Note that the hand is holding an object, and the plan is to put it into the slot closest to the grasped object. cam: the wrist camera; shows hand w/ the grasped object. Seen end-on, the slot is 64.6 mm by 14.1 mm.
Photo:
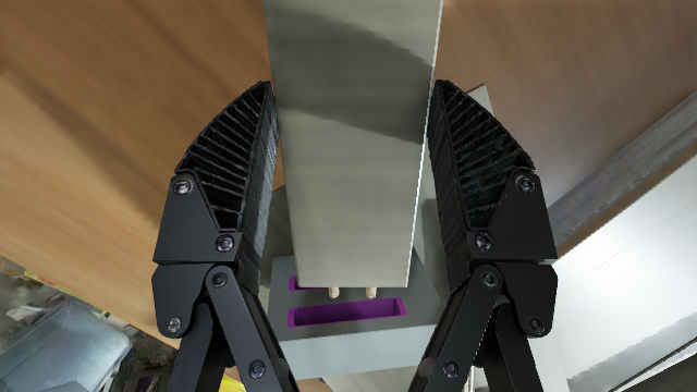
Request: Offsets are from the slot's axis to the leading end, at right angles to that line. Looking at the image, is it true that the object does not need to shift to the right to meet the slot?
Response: Yes
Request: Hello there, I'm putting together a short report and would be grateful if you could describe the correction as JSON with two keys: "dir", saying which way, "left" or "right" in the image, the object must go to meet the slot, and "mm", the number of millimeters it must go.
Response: {"dir": "left", "mm": 3.3}
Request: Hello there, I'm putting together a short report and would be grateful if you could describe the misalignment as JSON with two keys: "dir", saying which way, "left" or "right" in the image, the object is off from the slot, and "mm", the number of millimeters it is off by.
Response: {"dir": "right", "mm": 3.3}
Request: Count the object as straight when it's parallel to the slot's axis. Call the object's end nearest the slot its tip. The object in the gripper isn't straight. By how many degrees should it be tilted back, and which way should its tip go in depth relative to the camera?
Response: 6°, tip toward the camera
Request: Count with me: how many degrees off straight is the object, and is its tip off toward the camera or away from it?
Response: 6 degrees, away from the camera.
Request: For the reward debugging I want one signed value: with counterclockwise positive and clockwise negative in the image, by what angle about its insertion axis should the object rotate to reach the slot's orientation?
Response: 8°
